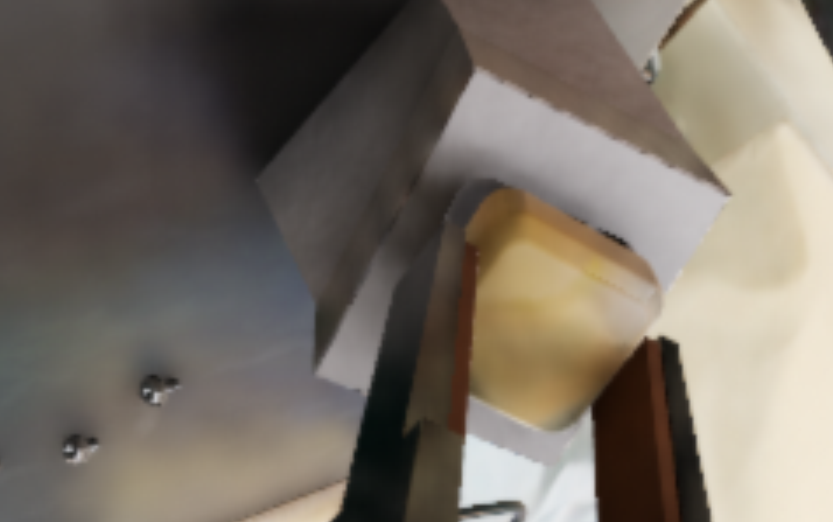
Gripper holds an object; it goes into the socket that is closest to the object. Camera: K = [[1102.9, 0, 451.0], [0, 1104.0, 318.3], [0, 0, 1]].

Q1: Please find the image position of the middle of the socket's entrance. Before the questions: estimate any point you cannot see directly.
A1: (512, 296)

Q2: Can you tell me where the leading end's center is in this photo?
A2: (528, 300)

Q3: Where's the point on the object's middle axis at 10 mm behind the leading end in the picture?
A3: (535, 330)

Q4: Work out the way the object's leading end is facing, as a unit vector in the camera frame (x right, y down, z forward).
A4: [-0.06, -0.50, 0.87]

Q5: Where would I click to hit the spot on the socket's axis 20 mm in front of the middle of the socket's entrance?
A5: (529, 352)

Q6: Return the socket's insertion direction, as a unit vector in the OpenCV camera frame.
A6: [-0.09, -0.46, 0.89]

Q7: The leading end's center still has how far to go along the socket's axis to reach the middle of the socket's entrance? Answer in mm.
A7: 3.4 mm

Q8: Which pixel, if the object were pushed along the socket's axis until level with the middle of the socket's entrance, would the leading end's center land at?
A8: (525, 291)

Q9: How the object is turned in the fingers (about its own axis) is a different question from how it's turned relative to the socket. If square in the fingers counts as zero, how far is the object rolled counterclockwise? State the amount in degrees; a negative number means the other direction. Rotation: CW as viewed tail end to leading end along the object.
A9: 0

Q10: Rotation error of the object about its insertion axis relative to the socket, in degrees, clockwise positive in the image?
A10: +4

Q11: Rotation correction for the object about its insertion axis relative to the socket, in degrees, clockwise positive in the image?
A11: -4

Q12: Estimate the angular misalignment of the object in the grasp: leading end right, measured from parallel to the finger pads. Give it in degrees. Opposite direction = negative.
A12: 0
